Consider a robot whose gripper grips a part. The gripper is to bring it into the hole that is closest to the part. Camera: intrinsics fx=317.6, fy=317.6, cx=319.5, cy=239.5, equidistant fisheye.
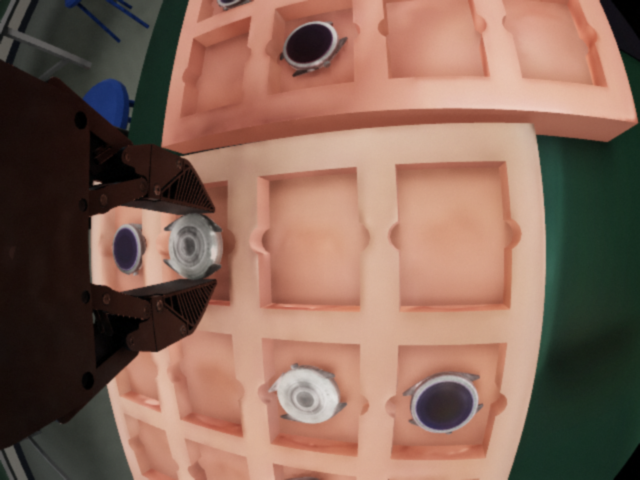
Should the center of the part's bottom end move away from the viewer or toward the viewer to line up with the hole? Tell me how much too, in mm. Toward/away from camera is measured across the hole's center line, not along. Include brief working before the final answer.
Leading end at [198, 246], hole at [192, 244]
Gap along the axis ≈ 3.0 mm
Pushed straight in, it lands at [201, 246]
Its miss has a component of 9.1 px toward the viewer
Scale that way ≈ 1.14 px/mm
Offset = 9.1 / 1.14 = 8.0 mm
=> Away, 8.0 mm
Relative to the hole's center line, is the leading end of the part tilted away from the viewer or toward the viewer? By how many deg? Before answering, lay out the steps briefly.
If it were straight, the part would be seen about 39° from end-on
It's seen about 39° from end-on
Its back end leans 39 - 39 = 0°
=> 0°
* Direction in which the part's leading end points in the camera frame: [0.30, 0.00, 0.95]
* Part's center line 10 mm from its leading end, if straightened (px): [188, 246]
